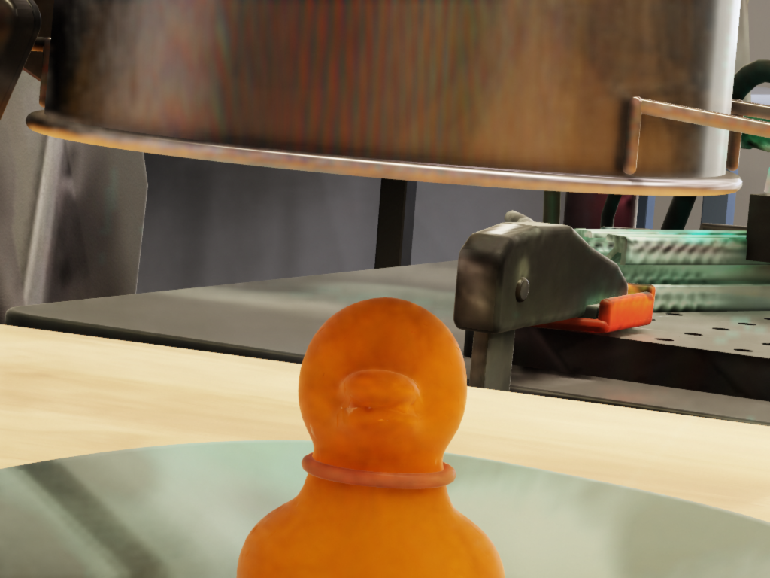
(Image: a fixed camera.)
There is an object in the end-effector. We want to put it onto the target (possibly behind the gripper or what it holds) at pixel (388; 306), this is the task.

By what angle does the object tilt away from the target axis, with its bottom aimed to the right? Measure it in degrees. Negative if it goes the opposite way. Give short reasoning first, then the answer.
Bottom at (383, 159)
10 mm back along its center line: (389, 85)
If it were straight, that would be at (389, 85)
The difference has a component of 0.5 px to the right
At about 7.43 px/mm, that's 0.5 / 7.43 = 0.1 mm
Its rear end leans asin(0.1 / 10) = 1° that way, so its bottom points to the left
So: -1
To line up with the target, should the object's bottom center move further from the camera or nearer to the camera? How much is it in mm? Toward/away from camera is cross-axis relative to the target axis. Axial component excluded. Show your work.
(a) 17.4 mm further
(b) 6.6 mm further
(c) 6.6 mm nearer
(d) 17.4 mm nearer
Bottom at (383, 159), target at (388, 306)
Gap along the axis ≈ 20.5 mm
Pushed straight on, it lands at (371, 309)
Its miss has a component of 4.7 px nearer to the camera
Scale that way ≈ 0.71 px/mm
Offset = 4.7 / 0.71 = 6.6 mm
So: b
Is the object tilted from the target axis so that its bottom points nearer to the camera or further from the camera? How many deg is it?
0°
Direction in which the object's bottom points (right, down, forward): [-0.09, 0.99, 0.09]
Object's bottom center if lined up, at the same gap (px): (400, 158)
